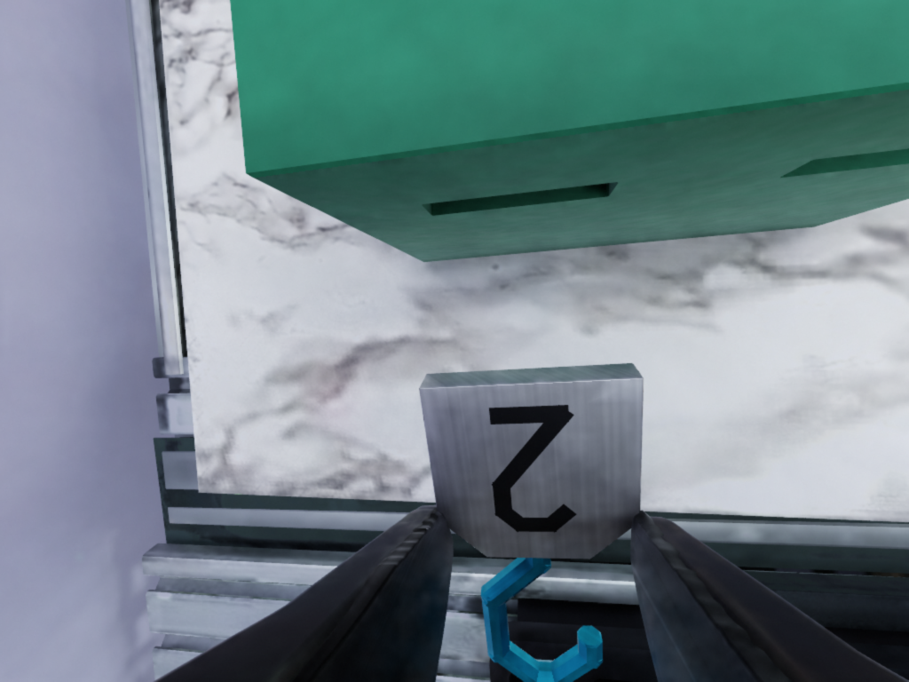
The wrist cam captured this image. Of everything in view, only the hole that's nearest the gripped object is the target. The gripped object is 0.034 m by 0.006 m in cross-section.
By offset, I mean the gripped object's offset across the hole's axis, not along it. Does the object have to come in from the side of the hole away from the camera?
No

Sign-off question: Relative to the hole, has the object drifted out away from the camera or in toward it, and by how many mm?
In toward the camera, 22 mm

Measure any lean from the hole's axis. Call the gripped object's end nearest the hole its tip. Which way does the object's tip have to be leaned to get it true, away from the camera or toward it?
Away
